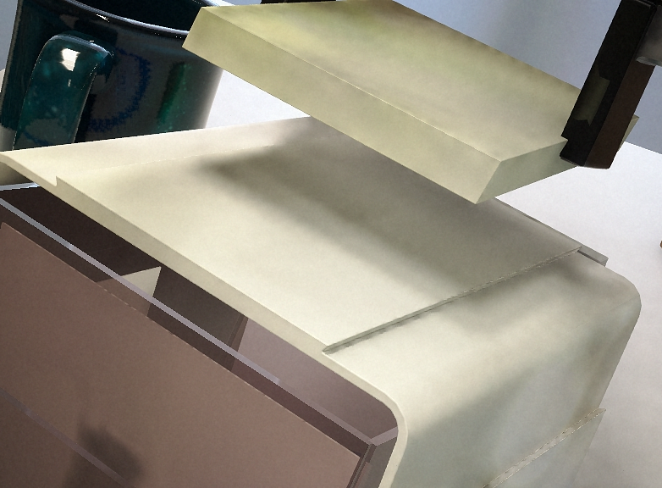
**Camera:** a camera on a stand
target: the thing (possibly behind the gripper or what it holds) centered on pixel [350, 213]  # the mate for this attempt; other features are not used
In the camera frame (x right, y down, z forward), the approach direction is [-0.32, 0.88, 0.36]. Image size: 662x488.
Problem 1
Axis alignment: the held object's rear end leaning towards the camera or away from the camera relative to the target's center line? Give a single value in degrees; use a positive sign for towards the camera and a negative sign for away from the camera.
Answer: 1

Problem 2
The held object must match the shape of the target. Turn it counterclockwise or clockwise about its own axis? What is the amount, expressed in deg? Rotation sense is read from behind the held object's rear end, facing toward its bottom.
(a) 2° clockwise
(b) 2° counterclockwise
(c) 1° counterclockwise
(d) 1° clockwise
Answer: a

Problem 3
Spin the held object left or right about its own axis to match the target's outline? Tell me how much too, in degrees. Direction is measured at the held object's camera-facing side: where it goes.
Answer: Left, 2°

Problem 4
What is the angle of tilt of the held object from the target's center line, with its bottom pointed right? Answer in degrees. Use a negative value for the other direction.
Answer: 1

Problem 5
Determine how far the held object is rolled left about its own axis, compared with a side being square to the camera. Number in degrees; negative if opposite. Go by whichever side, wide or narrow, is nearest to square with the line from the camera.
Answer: 26

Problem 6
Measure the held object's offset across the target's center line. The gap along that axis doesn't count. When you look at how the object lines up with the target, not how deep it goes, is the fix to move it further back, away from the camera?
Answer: No

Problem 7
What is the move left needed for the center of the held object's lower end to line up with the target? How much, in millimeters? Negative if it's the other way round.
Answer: 5.7

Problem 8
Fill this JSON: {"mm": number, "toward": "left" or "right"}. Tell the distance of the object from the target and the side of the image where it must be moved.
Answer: {"mm": 5.7, "toward": "left"}

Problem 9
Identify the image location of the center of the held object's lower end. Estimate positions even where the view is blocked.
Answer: [414, 102]

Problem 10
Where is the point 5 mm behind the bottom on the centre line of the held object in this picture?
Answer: [421, 82]

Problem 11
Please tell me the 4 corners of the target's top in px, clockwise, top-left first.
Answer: [52, 172], [364, 127], [584, 245], [329, 347]

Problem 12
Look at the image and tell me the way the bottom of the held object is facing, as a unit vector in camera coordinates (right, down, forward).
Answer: [-0.31, 0.87, 0.37]

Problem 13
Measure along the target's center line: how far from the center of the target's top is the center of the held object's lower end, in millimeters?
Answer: 26.5 mm

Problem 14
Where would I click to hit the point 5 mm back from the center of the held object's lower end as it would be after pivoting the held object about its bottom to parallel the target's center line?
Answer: [421, 82]

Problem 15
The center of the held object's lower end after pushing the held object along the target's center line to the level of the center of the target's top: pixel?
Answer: [379, 204]
